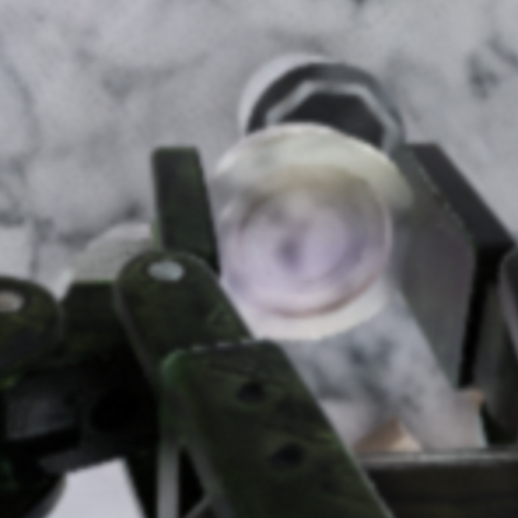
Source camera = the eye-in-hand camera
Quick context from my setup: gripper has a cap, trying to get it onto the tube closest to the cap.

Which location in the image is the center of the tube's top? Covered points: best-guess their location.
(331, 150)

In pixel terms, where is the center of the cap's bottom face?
(291, 203)

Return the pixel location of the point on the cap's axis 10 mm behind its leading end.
(300, 234)

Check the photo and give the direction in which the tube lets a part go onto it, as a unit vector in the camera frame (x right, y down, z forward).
[0.07, -0.14, 0.99]

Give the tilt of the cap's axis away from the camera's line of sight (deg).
29

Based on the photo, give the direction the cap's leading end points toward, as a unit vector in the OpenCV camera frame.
[-0.02, -0.45, 0.89]

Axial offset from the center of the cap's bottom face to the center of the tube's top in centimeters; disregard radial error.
Hard to tell from nearly end-on: roughly 0.30 to 2.30 cm. A side view would help.

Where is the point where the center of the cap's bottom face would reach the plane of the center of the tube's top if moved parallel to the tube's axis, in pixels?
(288, 195)

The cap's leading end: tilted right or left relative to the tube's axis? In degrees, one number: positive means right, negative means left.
-5

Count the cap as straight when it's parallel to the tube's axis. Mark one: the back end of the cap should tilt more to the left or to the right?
left

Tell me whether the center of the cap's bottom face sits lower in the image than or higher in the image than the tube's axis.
Lower

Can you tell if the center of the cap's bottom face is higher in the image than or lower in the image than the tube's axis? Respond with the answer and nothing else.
Lower

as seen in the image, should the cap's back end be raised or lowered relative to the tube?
it should be raised.

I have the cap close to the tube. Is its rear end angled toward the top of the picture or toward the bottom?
Bottom
